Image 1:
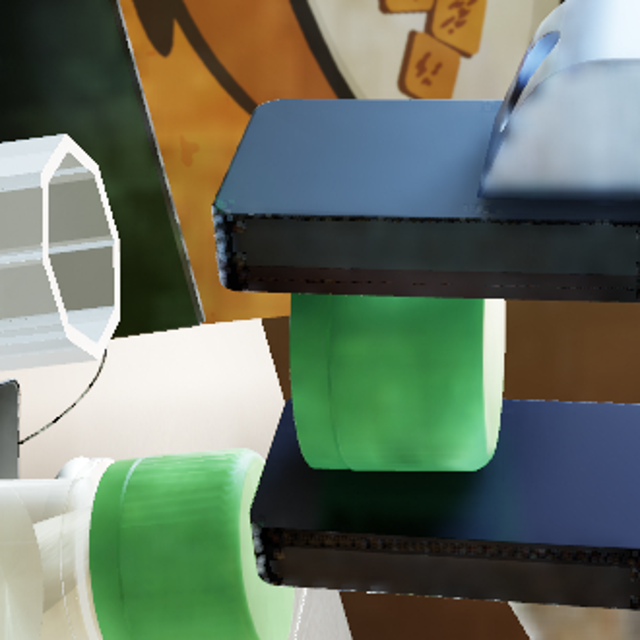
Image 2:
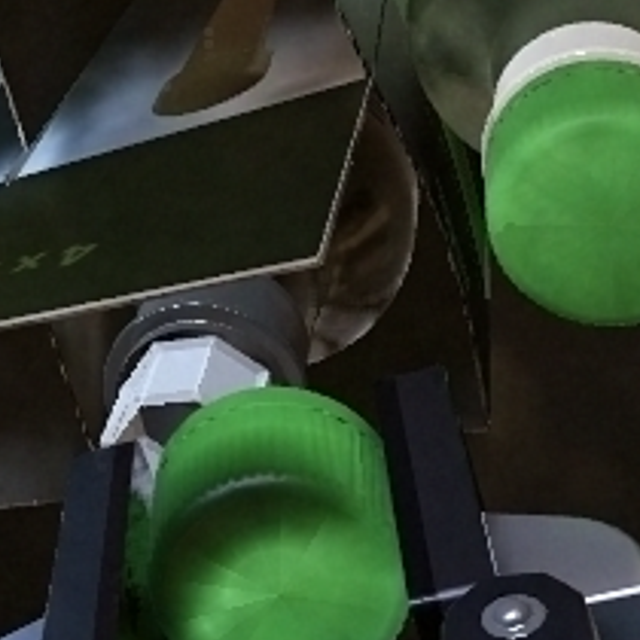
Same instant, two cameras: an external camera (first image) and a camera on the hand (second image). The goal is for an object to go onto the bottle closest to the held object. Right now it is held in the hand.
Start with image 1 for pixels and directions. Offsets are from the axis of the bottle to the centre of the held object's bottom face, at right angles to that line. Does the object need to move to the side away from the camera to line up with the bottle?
No
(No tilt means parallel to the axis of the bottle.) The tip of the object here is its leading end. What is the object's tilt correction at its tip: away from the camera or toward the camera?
The tip needs 3° away from the camera.
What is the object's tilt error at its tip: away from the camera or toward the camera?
The tip is off by 3° toward the camera.
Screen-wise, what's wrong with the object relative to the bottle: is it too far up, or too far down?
It's too far down on the screen.
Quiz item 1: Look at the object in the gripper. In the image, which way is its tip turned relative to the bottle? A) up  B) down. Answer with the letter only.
A
